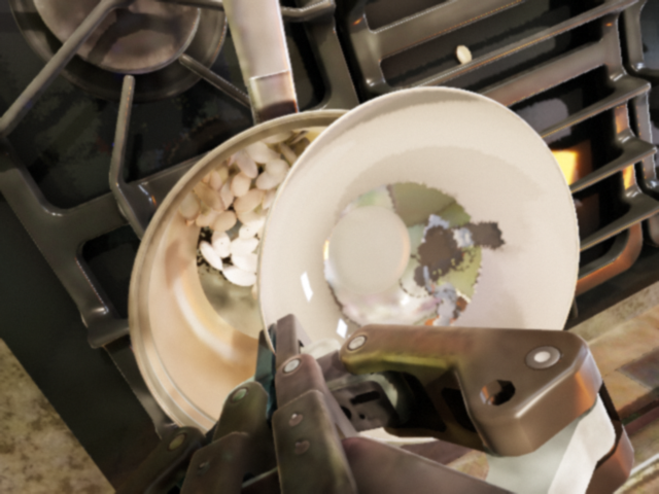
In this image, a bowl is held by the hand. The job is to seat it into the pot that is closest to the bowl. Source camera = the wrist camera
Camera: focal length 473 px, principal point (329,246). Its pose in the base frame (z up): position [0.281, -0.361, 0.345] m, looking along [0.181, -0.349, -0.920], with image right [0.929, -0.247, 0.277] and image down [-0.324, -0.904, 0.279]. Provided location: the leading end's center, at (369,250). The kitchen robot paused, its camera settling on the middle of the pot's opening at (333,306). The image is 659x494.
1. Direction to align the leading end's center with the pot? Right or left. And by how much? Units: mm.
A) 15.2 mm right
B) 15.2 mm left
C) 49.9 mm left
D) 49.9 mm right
B

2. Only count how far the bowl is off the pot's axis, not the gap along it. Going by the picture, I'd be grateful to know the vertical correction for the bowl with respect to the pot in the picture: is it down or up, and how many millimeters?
Down, 28.7 mm

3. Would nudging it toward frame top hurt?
Yes

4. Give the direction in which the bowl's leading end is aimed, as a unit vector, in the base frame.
[-0.08, -0.14, -0.99]

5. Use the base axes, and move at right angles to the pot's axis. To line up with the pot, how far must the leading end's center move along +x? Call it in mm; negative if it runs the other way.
-22.1

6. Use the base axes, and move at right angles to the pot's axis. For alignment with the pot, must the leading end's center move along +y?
No

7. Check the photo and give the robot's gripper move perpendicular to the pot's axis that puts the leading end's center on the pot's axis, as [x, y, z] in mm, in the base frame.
[-22.1, -23.8, 0.0]

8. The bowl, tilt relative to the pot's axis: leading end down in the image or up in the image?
Down

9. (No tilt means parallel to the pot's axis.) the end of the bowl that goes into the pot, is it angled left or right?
left

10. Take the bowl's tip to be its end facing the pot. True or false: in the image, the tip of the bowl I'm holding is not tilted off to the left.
False
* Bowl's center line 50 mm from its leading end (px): (424,268)
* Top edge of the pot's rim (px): (333,113)
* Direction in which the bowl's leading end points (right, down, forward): [-0.31, -0.13, 0.94]
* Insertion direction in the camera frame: [-0.28, -0.28, 0.92]
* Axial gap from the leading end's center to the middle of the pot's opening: 6.3 mm
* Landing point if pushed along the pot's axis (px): (364,246)
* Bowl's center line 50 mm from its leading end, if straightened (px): (419,290)
